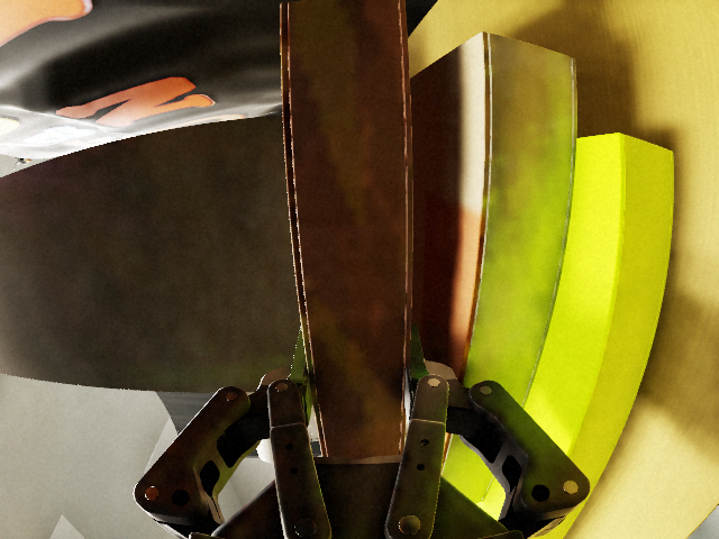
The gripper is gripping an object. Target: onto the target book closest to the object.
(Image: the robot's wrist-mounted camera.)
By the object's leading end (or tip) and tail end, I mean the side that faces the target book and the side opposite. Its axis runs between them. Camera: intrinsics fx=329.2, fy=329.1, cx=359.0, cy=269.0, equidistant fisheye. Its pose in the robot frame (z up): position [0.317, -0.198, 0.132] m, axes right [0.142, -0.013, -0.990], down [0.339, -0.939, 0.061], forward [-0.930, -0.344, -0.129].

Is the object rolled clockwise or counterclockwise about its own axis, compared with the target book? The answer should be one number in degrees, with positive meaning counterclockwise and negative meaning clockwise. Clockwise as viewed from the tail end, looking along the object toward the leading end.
+1
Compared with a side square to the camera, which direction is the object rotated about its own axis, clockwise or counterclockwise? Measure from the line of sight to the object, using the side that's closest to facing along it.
clockwise
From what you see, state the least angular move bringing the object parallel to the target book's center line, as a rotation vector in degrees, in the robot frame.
[-1, 4, 0]
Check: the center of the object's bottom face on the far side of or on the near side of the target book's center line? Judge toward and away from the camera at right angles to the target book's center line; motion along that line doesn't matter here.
far side
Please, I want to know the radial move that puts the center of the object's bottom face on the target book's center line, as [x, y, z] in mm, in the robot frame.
[12.2, 3.0, 0.0]
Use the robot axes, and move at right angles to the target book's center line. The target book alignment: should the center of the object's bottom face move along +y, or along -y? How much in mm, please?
3.0 mm +y
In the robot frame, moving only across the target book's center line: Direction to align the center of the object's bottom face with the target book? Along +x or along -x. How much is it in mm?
12.2 mm +x
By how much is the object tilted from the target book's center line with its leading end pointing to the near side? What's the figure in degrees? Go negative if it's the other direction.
+4
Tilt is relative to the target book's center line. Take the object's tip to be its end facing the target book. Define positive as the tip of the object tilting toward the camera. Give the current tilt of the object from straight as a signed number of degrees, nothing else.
4
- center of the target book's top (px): (404, 288)
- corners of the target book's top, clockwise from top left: (376, 101), (482, 29), (425, 517), (376, 366)
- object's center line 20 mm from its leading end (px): (349, 288)
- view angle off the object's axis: 83 degrees
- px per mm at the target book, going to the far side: 0.4
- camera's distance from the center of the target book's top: 19.8 cm
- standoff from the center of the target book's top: 11.8 mm
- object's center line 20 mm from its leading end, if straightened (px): (349, 288)
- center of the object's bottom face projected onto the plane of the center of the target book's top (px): (399, 285)
